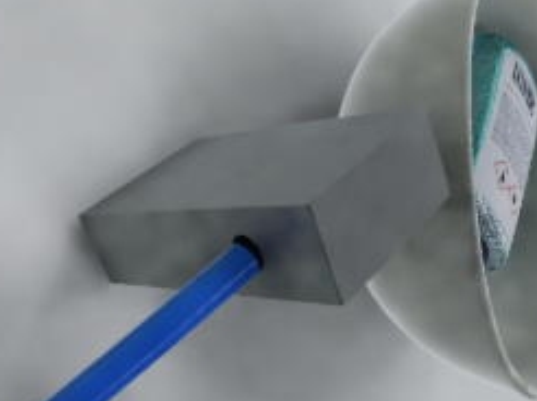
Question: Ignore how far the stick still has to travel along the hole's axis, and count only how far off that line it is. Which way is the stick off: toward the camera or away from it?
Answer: Toward the camera, 1.8 mm.
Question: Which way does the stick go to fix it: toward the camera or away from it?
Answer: Away from the camera, 1.8 mm.
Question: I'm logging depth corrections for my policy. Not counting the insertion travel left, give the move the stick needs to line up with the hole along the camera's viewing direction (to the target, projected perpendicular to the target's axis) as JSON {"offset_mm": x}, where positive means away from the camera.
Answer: {"offset_mm": 1.8}
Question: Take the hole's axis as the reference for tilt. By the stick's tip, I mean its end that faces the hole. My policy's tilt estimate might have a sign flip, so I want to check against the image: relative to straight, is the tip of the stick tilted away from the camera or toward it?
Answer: The tip is tilted toward the camera.
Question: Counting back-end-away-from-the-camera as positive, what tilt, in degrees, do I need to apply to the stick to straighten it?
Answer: -10 degrees
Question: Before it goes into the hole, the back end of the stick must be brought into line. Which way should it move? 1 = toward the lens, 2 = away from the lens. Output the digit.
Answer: 1
